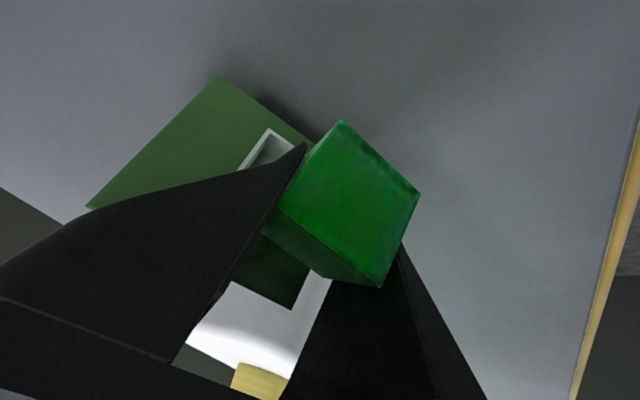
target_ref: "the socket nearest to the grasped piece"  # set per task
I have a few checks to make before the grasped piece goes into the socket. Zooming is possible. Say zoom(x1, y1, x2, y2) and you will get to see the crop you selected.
zoom(100, 110, 390, 400)
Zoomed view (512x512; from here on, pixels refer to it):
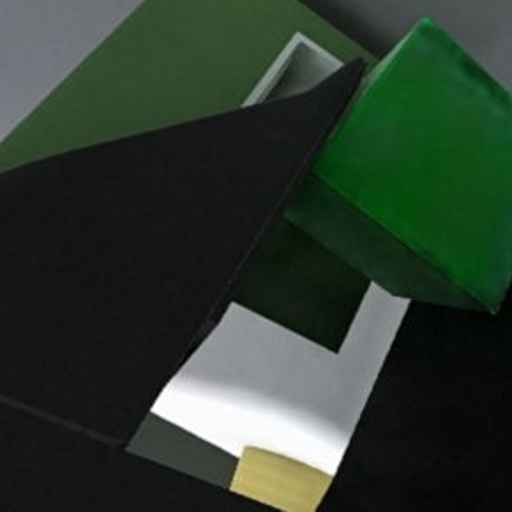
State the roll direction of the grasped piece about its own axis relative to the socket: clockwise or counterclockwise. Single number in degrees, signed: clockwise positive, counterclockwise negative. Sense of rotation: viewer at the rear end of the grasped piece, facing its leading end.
6
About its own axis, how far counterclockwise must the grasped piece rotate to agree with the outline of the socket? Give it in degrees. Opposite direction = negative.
6
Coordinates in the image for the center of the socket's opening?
(329, 135)
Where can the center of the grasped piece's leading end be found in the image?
(372, 190)
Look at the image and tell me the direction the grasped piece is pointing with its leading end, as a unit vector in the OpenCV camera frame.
[-0.43, 0.21, 0.88]
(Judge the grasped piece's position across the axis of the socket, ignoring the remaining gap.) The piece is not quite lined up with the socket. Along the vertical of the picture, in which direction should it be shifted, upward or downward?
Upward
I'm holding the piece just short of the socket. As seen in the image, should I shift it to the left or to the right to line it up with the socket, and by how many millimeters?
To the left, 10.9 mm
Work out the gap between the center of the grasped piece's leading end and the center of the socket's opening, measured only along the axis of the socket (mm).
4.2 mm
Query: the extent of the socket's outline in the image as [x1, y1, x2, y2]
[218, 40, 416, 236]
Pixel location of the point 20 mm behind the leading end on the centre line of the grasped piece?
(408, 176)
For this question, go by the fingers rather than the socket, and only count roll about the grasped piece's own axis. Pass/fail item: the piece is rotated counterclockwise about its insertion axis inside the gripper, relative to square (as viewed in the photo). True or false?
False
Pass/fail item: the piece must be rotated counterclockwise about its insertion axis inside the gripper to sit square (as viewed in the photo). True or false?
True
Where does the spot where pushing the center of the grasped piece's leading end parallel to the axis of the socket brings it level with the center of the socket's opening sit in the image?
(366, 193)
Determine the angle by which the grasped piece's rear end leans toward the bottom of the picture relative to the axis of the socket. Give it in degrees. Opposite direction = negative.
1
